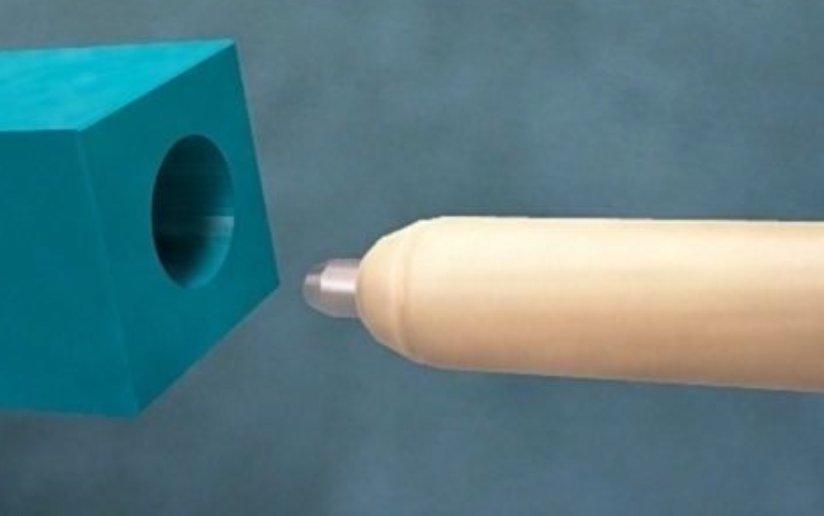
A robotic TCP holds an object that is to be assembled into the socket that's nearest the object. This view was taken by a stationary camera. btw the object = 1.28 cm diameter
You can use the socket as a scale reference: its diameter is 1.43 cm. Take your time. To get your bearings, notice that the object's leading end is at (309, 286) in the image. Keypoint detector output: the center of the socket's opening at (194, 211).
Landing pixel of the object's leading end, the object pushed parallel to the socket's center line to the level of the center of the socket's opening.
(192, 283)
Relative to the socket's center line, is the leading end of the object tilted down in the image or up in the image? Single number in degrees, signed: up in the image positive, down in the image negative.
1
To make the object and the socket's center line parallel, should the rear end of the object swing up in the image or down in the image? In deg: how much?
up, 1 degree
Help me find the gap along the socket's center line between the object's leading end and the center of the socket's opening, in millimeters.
12.4 mm
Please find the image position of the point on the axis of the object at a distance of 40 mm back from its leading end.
(757, 303)
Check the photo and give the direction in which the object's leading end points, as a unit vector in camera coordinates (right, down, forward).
[-0.90, 0.06, 0.44]
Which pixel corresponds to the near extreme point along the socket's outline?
(151, 208)
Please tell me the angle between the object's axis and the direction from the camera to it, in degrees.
61 degrees
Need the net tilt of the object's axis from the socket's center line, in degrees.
1 degree
